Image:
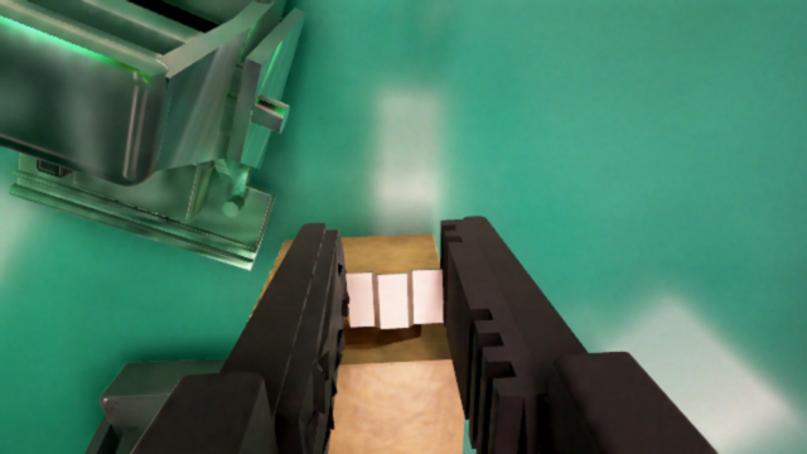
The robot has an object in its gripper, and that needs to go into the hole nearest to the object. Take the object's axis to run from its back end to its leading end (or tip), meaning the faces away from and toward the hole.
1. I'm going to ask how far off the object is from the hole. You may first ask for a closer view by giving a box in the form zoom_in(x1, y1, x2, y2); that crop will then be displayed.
zoom_in(260, 104, 610, 454)
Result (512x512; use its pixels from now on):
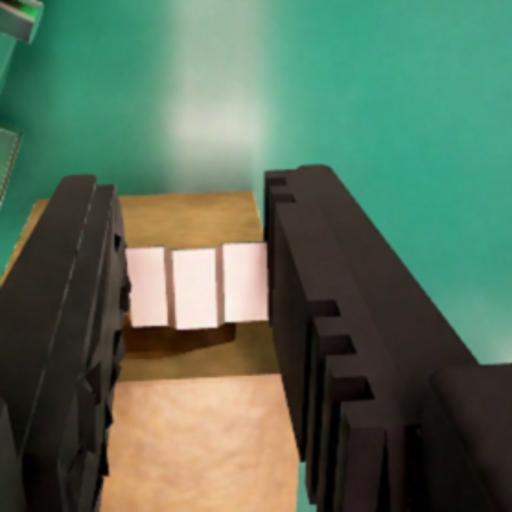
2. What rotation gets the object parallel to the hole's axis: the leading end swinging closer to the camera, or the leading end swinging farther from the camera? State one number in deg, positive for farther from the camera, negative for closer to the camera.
2
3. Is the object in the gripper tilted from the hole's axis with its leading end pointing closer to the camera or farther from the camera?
closer
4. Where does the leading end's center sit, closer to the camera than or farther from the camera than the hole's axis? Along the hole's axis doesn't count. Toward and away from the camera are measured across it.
closer
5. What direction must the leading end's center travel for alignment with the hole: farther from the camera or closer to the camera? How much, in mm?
3.5 mm farther
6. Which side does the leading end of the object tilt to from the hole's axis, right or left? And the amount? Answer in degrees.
0°
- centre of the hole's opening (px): [147, 335]
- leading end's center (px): [202, 320]
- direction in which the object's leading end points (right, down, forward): [0.03, 0.92, 0.38]
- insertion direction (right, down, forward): [0.02, 0.91, 0.41]
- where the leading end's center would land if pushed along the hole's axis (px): [203, 350]
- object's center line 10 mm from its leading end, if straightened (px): [200, 245]
